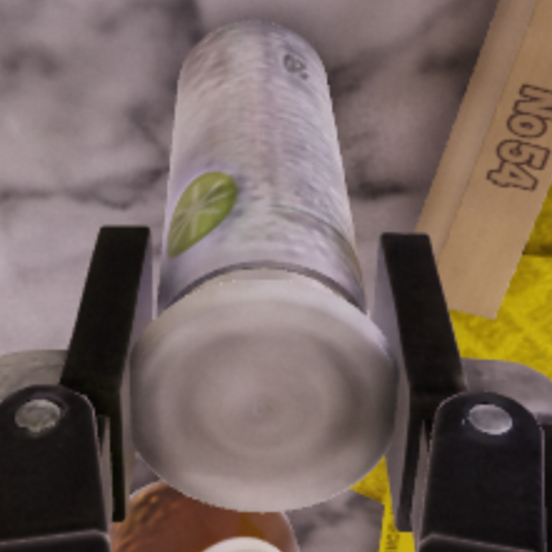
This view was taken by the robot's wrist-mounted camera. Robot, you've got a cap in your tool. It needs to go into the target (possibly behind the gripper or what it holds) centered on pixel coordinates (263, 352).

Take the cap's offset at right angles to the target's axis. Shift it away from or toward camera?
Away
